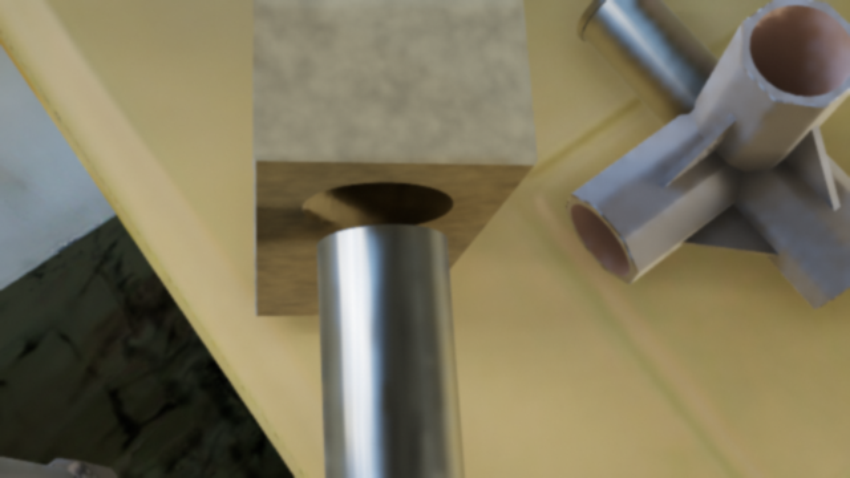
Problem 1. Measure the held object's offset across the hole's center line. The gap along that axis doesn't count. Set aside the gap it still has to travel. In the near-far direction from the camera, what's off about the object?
It's too far from the camera.
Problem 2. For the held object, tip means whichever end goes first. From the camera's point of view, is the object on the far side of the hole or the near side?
The far side
